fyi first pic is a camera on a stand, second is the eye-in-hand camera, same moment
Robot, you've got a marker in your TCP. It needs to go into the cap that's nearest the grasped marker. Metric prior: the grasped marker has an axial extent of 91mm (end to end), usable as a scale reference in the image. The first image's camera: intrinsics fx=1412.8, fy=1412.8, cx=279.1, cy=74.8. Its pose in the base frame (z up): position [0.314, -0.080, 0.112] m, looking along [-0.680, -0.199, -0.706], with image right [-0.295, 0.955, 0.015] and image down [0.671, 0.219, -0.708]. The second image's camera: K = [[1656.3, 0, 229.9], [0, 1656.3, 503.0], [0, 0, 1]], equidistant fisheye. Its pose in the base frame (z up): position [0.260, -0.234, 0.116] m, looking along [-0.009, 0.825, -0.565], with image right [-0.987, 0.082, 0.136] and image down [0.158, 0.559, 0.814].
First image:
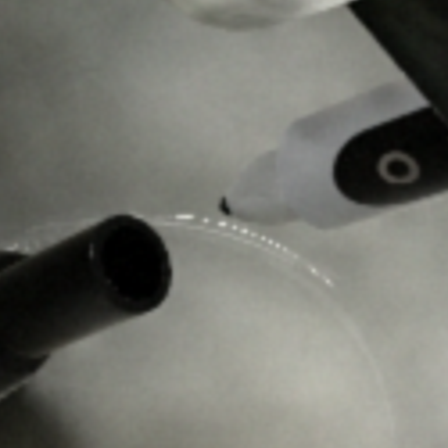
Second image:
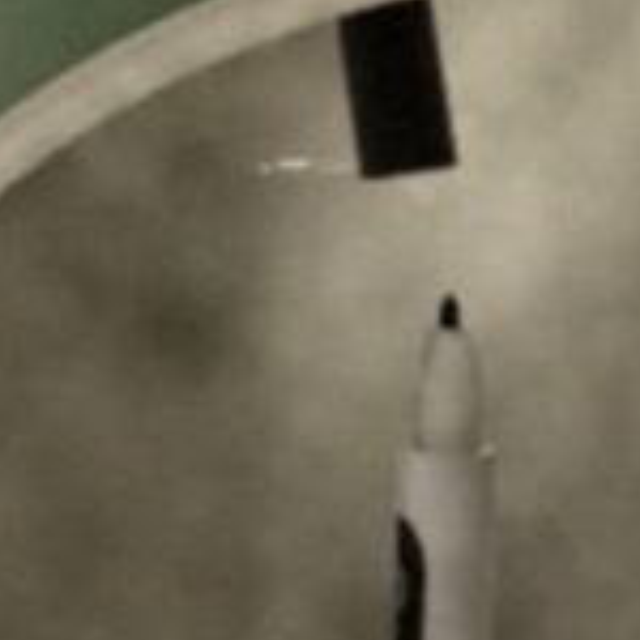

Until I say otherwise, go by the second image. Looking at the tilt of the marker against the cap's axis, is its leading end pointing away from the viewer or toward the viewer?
away
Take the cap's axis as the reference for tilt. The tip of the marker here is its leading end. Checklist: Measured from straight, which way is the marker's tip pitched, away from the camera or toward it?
The tip is pitched 4° away from the camera.
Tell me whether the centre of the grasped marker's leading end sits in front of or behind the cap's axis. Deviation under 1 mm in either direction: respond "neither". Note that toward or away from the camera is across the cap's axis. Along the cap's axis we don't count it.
neither
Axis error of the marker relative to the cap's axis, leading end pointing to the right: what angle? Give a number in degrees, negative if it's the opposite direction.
9
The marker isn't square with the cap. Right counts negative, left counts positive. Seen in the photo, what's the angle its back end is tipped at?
9°
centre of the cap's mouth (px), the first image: (132, 262)
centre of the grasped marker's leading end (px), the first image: (219, 209)
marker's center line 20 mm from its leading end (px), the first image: (353, 161)
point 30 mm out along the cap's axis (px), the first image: (349, 164)
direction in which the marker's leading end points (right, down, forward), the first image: [-0.58, 0.27, 0.76]
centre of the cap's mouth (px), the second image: (409, 174)
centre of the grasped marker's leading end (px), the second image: (449, 290)
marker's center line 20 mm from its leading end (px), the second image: (446, 489)
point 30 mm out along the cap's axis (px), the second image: (454, 469)
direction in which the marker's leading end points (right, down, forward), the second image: [0.01, -0.99, -0.12]
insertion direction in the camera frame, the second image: [-0.16, -0.97, -0.17]
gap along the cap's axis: 12 mm
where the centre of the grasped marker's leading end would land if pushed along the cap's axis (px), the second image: (431, 171)
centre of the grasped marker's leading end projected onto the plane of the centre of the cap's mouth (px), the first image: (140, 246)
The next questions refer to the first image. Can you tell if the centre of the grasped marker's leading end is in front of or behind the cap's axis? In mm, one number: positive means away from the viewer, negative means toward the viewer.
2
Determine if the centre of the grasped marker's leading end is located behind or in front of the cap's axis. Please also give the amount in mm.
2 mm behind
